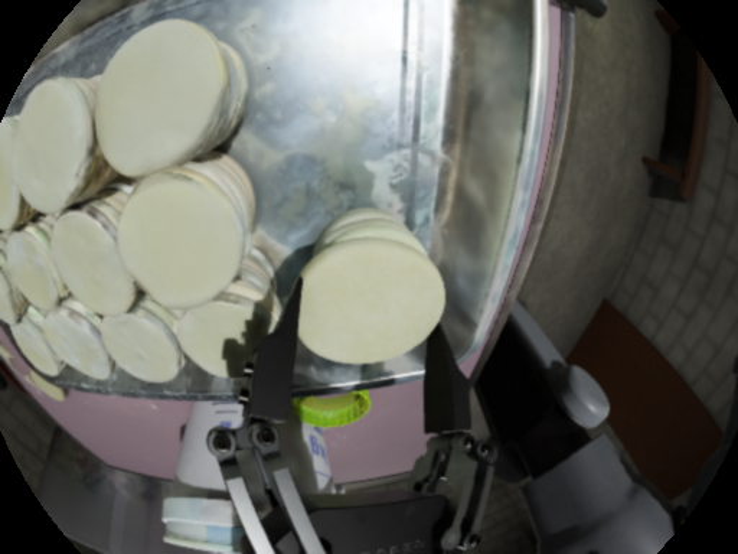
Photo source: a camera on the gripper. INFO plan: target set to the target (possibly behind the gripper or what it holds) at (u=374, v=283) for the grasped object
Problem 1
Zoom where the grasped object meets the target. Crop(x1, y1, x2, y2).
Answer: crop(200, 160, 460, 420)
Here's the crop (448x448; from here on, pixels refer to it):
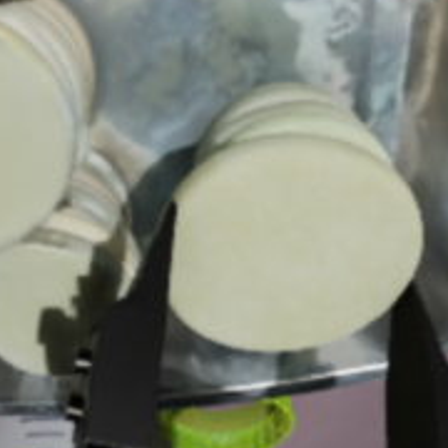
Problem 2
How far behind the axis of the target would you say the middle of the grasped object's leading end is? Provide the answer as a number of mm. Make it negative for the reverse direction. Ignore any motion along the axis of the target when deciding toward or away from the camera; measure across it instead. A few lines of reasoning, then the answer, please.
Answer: Leading end at [291, 247], target at [301, 213]
Gap along the axis ≈ 35.2 mm
Pushed straight on, it lands at [270, 185]
Its miss has a component of 36.9 px toward the viewer
Scale that way ≈ 2.32 px/mm
Offset = 36.9 / 2.32 = 15.9 mm
Answer: -15.9
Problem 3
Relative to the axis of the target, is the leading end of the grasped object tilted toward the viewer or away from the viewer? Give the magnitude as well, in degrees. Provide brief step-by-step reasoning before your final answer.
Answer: Leading end at [291, 247]
10 mm back along its center line: [298, 270]
If it were straight, that would be at [298, 270]
The difference has a component of 0.1 px away from the viewer
At about 2.71 px/mm, that's 0.1 / 2.71 = 0.0 mm
Its tail end leans asin(0.0 / 10) = 0° that way
Answer: 0 degrees
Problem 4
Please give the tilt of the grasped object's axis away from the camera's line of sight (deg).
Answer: 40
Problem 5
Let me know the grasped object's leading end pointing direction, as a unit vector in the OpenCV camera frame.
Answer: [-0.20, -0.54, 0.82]
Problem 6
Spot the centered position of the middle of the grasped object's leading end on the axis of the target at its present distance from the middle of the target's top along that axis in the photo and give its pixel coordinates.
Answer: [327, 276]
